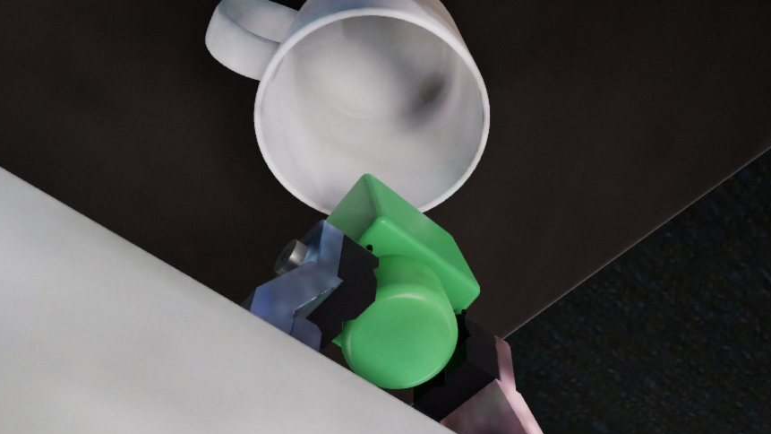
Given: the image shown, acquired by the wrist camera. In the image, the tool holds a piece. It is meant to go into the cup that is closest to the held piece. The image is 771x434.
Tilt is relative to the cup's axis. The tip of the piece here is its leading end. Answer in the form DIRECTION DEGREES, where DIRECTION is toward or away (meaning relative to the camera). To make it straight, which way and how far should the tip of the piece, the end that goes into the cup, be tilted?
toward 14
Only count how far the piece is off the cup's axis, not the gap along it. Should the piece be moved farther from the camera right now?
No
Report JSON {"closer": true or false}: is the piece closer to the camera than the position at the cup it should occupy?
{"closer": false}
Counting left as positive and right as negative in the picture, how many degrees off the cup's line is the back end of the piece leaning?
-7°
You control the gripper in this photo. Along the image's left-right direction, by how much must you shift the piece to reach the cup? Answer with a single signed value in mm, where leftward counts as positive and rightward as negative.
+1 mm
